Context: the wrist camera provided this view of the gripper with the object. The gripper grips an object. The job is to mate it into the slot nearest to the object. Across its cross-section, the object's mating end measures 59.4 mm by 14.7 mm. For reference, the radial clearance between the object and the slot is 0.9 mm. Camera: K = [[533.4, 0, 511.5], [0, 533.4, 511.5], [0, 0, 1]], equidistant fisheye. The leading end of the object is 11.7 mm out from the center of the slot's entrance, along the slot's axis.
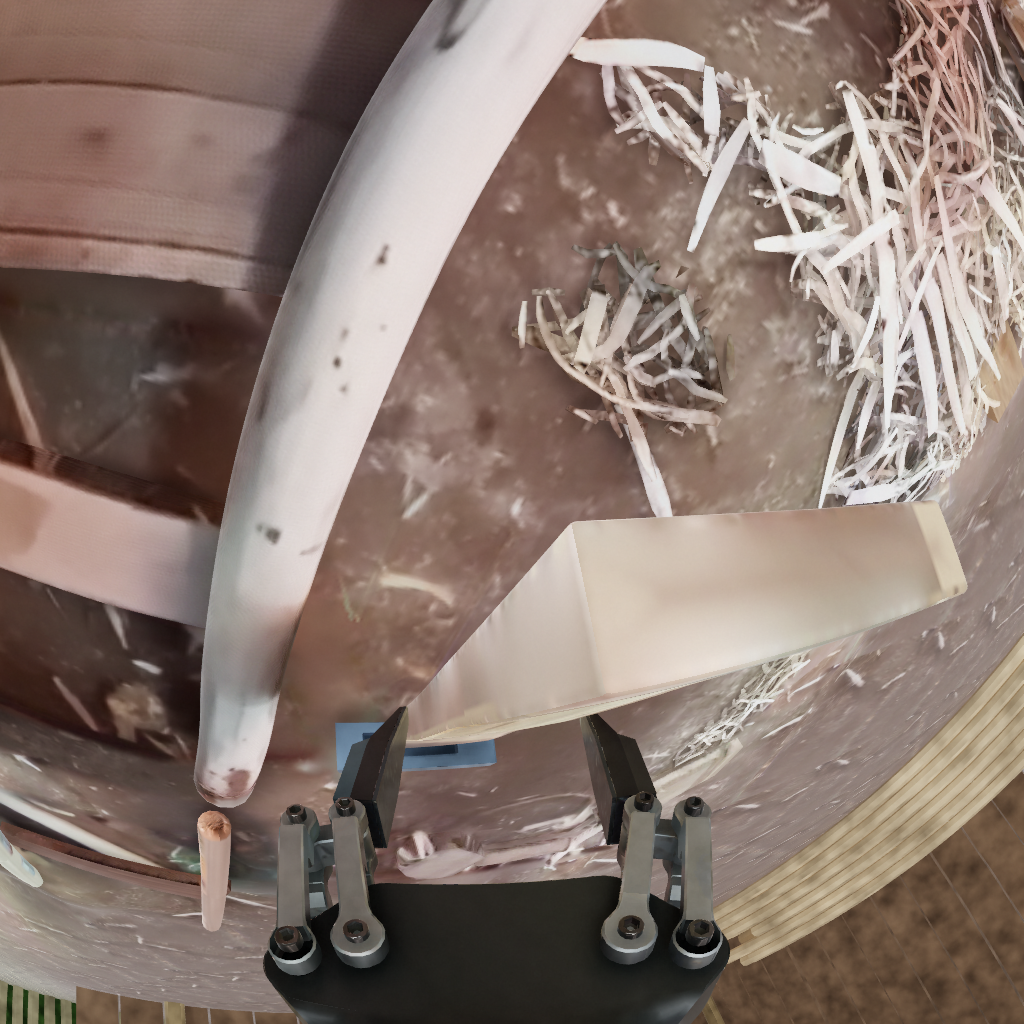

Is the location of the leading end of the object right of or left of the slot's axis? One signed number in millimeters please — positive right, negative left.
18

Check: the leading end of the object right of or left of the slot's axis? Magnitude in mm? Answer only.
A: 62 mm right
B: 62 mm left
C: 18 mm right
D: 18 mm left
C

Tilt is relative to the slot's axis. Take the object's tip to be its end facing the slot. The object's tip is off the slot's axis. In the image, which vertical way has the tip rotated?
Up

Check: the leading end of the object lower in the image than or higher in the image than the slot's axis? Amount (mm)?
Higher, 6 mm

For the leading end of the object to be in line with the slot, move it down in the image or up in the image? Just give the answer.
Down

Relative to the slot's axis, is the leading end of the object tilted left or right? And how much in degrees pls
Left, 1 deg

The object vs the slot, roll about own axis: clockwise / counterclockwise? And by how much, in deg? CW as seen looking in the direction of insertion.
Counterclockwise, 2 deg

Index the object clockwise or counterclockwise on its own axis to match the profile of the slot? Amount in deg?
Clockwise, 2 deg
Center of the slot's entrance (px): (410, 743)
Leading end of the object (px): (441, 734)
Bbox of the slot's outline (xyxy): [362, 729, 458, 757]
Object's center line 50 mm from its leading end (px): (453, 730)
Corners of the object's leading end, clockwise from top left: (393, 726), (485, 719), (488, 740), (395, 749)
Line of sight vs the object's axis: 8 deg
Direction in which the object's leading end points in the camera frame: [-0.26, 0.44, 0.86]
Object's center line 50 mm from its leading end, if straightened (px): (452, 721)
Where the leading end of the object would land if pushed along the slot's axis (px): (439, 737)
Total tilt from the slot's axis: 6 deg
